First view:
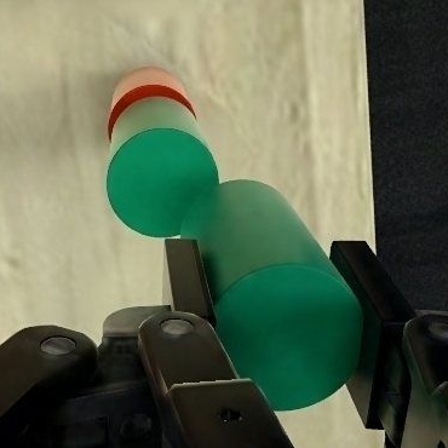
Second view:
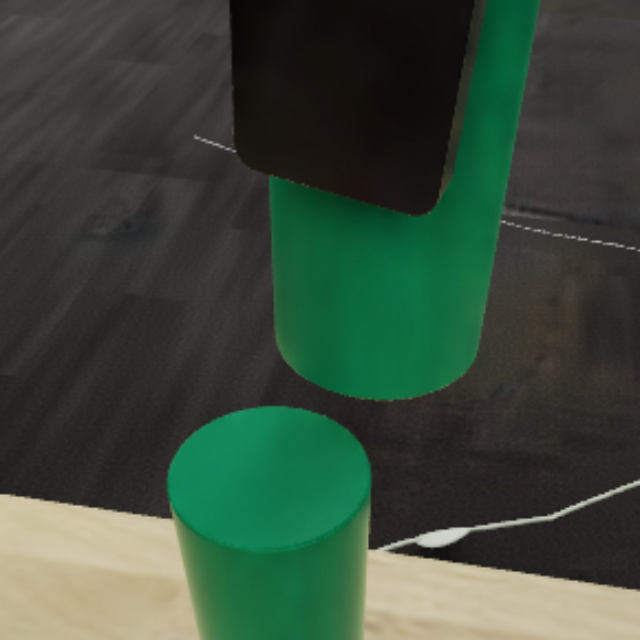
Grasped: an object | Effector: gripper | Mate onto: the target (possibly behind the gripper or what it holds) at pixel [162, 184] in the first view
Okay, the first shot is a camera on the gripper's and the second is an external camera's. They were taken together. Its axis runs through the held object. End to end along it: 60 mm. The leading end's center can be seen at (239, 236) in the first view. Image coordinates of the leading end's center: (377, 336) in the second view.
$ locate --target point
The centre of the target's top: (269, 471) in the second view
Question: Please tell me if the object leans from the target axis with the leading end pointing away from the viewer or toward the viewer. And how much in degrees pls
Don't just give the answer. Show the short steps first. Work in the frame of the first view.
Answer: Leading end at (239, 236)
50 mm back along its center line: (275, 319)
If it were straight, that would be at (271, 314)
The difference has a component of 5.8 px away from the viewer
At about 4.81 px/mm, that's 5.8 / 4.81 = 1.2 mm
Its back end leans asin(1.2 / 50) = 1° that way, so its leading end points toward the viewer
So: toward, 1°
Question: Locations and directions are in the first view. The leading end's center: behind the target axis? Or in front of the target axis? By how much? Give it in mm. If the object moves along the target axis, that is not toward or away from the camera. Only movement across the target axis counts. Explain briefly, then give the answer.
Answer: The first view: leading end at (239, 236), target at (162, 184)
The second view: leading end at (377, 336), target at (269, 471)
Let g be the gap along the axis, d the offset away from the first view's camera, and s the offset to the right in the first view
s ≈ 14.9 mm
In the first view it looks 15.4 mm out along the axis: 0.24 g + 0.96 d - 0.14 s = 15.4
In the second view it looks 18.2 mm out along the axis: 0.7 g - 0.12 d + 0.7 s = 18.2
Solving: g = 13.6 mm, d = 14.8 mm
So: behind, 14.8 mm
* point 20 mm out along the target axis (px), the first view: (165, 204)
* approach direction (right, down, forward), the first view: [0.02, -0.33, 0.95]
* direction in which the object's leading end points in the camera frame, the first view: [0.01, -0.34, 0.94]
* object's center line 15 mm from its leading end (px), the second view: (383, 243)
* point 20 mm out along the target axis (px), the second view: (260, 361)
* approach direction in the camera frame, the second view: [-0.03, 0.69, 0.73]
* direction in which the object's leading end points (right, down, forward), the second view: [-0.06, 0.69, 0.72]
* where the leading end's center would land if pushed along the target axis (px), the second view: (374, 406)
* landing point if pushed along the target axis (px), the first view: (232, 221)
